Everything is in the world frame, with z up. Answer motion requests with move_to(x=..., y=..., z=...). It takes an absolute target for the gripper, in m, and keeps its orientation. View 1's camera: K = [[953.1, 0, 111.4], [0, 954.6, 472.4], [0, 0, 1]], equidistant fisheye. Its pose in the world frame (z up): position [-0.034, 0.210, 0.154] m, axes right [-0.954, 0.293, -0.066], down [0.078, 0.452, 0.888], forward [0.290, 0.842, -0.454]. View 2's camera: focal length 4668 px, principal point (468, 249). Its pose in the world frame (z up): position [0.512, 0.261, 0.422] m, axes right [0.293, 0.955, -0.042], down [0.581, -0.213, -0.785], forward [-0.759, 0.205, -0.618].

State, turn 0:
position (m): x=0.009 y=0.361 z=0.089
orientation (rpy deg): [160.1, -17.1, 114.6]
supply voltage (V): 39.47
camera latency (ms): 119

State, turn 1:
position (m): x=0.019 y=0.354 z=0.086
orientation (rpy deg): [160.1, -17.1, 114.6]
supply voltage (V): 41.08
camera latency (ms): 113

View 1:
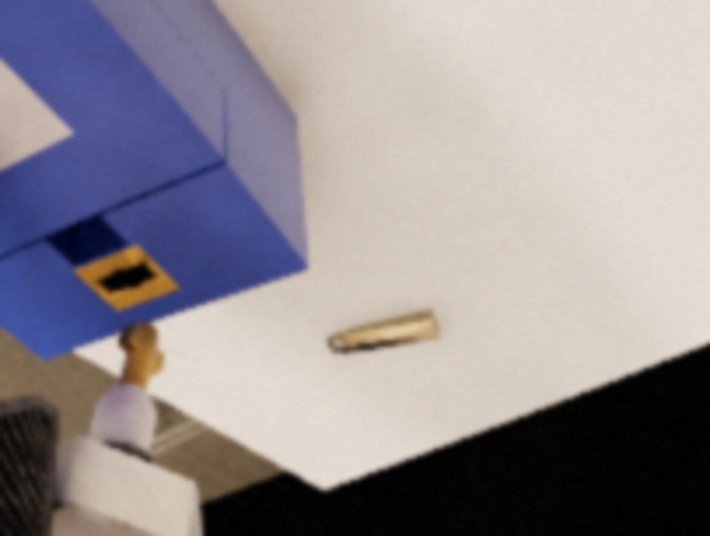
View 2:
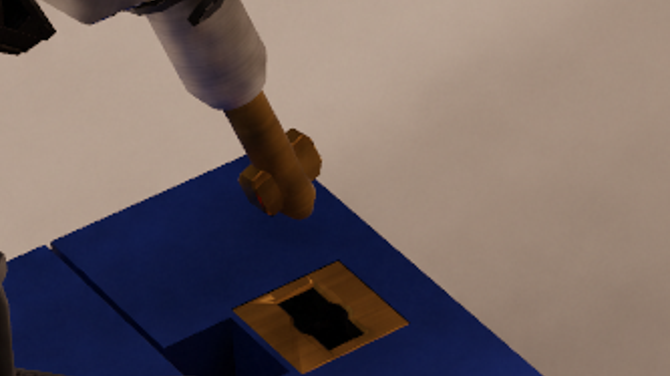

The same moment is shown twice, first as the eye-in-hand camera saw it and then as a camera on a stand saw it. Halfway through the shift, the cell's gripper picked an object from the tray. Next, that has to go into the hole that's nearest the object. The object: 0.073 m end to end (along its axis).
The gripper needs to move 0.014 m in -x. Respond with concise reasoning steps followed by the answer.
Now at x=0.019 y=0.354 z=0.086
Move by x=-0.014 y=0.000 z=0.000
x: 0.019 - 0.014 = 0.005
y: 0.354 + 0.000 = 0.354
z: 0.086 + 0.000 = 0.086
Answer: move_to(x=0.005, y=0.354, z=0.086)
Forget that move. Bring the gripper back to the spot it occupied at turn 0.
move_to(x=0.009, y=0.361, z=0.089)
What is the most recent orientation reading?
[160.1, -17.1, 114.6]
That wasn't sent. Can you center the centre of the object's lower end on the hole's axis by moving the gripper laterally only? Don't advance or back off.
move_to(x=0.024, y=0.354, z=0.086)
